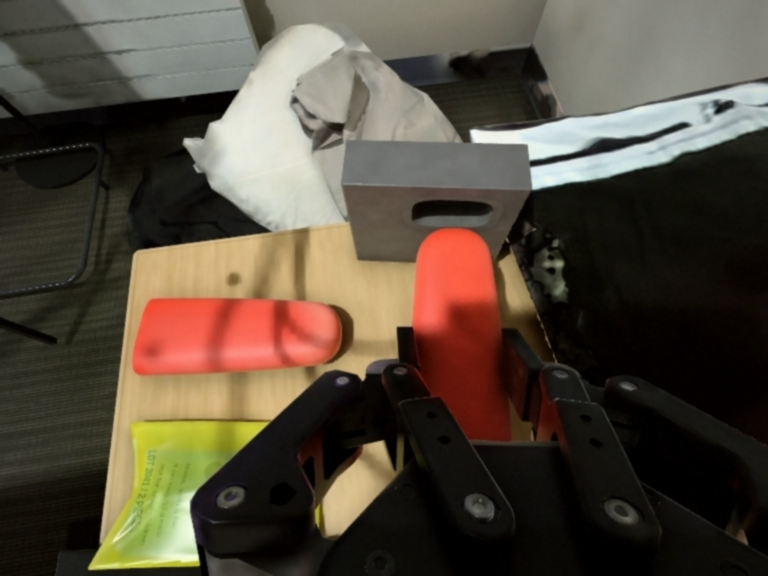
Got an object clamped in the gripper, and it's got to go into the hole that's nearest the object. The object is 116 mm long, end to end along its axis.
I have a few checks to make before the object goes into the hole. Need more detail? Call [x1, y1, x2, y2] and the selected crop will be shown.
[220, 80, 590, 450]
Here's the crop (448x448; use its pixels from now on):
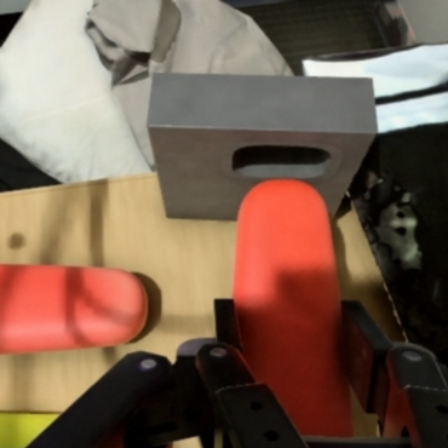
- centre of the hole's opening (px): [280, 162]
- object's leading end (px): [280, 184]
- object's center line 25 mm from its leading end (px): [282, 245]
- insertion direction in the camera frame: [0.06, -0.92, 0.38]
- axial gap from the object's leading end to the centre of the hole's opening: 8.7 mm
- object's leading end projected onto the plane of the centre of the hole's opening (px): [280, 165]

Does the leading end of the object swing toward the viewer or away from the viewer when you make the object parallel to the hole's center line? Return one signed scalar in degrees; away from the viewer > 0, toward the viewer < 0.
8

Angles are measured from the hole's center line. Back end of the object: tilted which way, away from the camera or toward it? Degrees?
Away from the camera, 8°

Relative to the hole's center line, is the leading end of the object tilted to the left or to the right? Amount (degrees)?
1° left

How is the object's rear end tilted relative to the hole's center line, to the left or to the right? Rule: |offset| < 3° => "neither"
neither
